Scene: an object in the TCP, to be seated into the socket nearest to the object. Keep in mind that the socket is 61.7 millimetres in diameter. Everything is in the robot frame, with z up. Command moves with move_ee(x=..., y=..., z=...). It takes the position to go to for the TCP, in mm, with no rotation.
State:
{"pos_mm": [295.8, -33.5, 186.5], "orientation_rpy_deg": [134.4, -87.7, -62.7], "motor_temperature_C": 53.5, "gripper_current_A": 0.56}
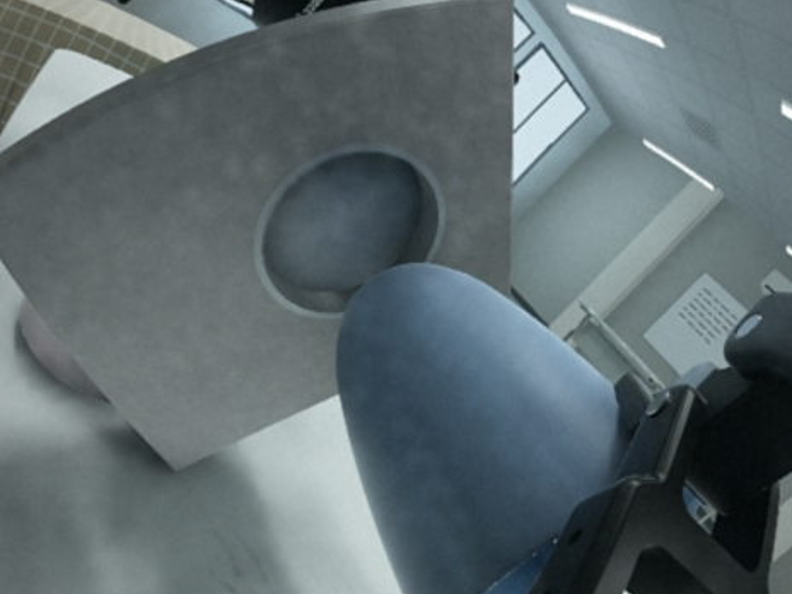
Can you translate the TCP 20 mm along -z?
move_ee(x=295.8, y=-33.5, z=166.5)

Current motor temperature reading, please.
53.5 C
